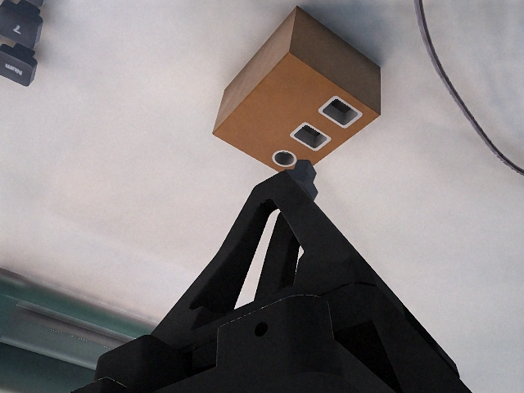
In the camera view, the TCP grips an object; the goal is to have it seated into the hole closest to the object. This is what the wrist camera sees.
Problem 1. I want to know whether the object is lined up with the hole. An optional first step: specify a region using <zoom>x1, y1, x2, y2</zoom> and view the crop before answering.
<zoom>260, 70, 380, 190</zoom>
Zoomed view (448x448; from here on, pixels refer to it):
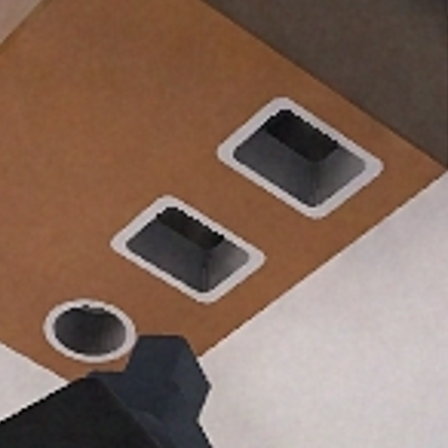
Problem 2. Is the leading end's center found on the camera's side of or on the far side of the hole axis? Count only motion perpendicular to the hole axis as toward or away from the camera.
camera's side
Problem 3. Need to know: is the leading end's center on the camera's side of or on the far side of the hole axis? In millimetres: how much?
4.5 mm to the camera's side
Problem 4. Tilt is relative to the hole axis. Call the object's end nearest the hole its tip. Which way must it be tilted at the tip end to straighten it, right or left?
left
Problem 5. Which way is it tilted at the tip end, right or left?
right
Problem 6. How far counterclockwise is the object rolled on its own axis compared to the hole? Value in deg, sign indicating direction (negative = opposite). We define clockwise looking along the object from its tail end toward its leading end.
-31
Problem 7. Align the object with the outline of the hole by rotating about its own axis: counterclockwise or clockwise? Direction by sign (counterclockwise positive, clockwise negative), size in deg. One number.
+31
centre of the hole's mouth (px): [187, 251]
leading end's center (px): [174, 362]
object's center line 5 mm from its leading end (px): [158, 401]
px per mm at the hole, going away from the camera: 6.4
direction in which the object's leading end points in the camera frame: [0.36, -0.80, 0.47]
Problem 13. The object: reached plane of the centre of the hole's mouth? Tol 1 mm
no
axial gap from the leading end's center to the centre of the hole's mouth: 20.2 mm
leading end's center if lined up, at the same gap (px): [172, 391]
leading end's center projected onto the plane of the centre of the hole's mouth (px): [190, 221]
